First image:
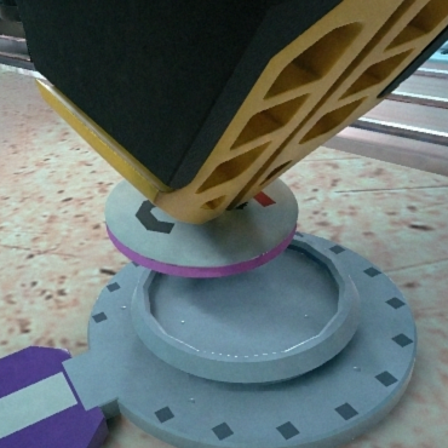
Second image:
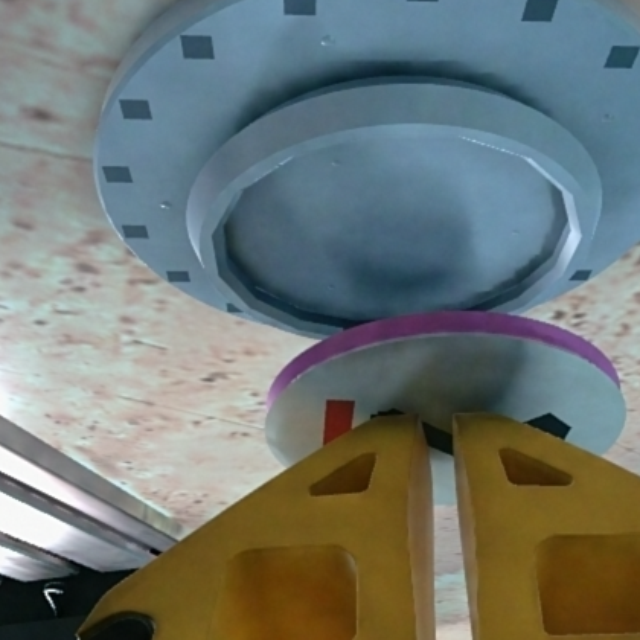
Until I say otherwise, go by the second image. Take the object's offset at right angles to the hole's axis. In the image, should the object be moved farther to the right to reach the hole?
No
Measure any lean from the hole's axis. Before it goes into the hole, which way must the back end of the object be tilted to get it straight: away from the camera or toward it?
The back end must be tilted 5.9° away from the camera.
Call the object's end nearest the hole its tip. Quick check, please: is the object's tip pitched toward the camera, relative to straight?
No
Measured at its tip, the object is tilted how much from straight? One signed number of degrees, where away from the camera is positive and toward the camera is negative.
+5.9°
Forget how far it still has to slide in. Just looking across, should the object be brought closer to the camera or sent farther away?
closer
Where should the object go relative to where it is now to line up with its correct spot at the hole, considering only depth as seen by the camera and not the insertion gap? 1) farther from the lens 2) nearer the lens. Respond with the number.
2
